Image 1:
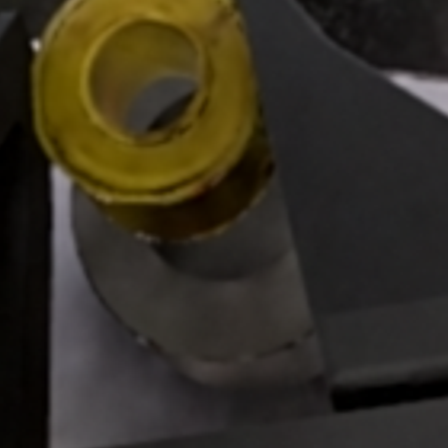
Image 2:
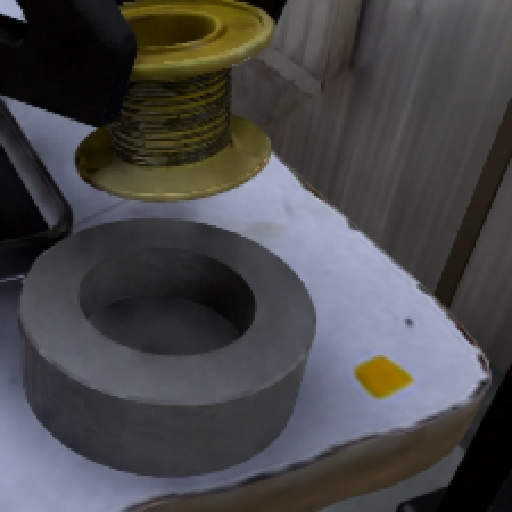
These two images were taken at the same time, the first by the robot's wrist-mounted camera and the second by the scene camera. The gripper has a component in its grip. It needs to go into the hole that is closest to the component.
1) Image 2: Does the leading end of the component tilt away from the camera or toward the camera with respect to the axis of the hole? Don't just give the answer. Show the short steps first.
Leading end at [171, 156]
20 mm back along its center line: [165, 29]
If it were straight, that would be at [183, 31]
The difference has a component of 1.7 px away from the camera
At about 2.52 px/mm, that's 1.7 / 2.52 = 0.7 mm
Its top leans asin(0.7 / 20) = 2° that way, so its leading end points toward the camera
Final answer: Toward
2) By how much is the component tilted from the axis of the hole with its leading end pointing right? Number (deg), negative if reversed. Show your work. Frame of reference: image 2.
Leading end at [171, 156]
20 mm back along its center line: [165, 29]
If it were straight, that would be at [183, 31]
The difference has a component of 18.4 px left
At about 6.84 px/mm, that's 18.4 / 6.84 = 2.7 mm
Its top leans asin(2.7 / 20) = 8° that way, so its leading end points right
Final answer: 8
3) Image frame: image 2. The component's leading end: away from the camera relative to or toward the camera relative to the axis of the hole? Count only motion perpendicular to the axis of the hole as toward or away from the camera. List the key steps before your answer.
Image 2: leading end at [171, 156], hole at [167, 297]
Image 1: leading end at [174, 124], hole at [221, 176]
Let g be the gap along the axis, d the offset away from image 2's camera, and s the offset to the right in image 2
s ≈ -1.7 mm
In image 2 it looks 22.8 mm out along the axis: 0.79 g + 0.61 d = 22.8
In image 1 it looks -1.7 mm across the axis (right is positive): -0.96 d - 0.29 s = -1.7
Solving: g = 27.1 mm, d = 2.3 mm
Final answer: Away
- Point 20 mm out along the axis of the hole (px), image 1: [188, 126]
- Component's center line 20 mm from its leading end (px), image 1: [142, 76]
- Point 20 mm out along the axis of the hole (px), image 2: [177, 202]
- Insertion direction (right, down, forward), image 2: [-0.03, 0.73, 0.68]
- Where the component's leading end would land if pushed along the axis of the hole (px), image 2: [158, 288]
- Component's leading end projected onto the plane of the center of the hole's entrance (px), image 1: [220, 193]
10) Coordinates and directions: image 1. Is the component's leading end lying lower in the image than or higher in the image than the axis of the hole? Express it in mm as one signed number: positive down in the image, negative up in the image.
2.8
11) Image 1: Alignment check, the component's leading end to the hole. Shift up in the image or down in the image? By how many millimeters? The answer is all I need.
Up, 2.8 mm
